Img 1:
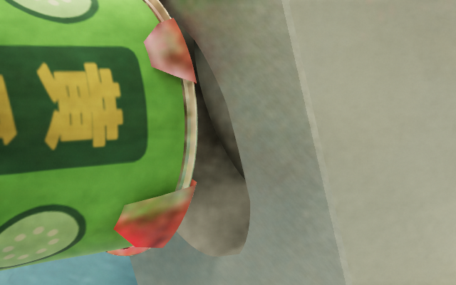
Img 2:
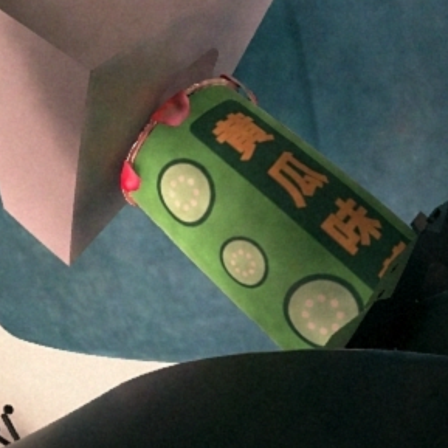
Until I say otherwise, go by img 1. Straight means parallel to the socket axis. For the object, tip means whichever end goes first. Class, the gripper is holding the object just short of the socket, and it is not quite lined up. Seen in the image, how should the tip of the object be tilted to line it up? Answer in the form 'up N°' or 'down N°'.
up 13°
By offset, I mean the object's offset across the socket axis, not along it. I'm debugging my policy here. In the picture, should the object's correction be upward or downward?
Downward
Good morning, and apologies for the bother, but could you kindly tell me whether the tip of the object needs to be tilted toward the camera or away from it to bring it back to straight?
Toward
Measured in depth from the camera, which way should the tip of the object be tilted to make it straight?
Toward the camera
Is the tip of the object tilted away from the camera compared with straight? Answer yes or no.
yes
